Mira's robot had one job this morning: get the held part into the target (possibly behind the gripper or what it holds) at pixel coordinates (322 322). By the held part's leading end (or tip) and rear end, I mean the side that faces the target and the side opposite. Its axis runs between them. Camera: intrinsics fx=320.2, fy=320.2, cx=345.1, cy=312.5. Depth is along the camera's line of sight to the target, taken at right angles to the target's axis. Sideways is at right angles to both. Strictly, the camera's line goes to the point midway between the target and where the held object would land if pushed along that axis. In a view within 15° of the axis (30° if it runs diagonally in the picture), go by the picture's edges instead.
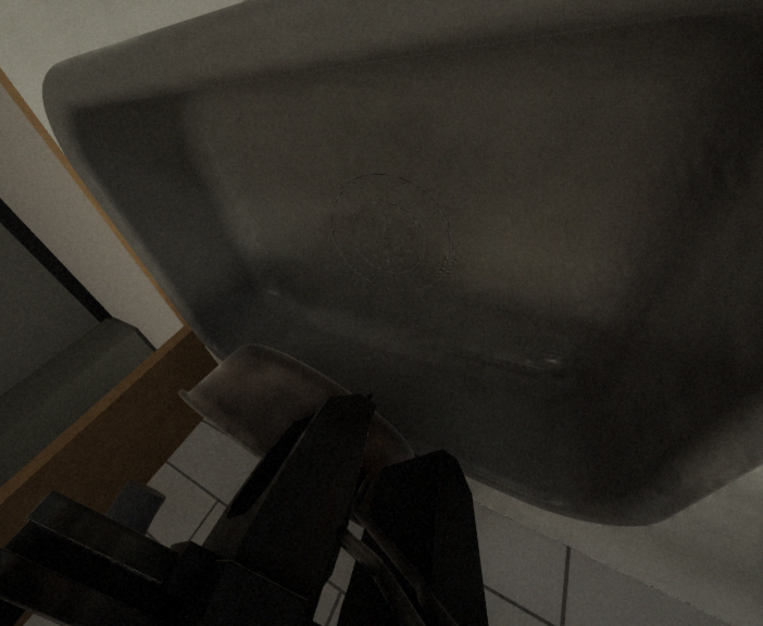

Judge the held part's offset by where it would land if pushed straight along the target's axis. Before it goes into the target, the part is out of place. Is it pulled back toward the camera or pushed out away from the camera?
Pushed out

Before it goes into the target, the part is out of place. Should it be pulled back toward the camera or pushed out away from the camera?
Pulled back

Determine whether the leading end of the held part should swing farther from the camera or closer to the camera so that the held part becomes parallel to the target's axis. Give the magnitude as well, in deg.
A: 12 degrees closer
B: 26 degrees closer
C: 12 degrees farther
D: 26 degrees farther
C
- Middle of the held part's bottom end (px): [327, 398]
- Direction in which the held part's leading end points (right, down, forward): [0.52, -0.76, 0.39]
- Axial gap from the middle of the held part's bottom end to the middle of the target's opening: 14.4 mm
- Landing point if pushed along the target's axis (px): [343, 373]
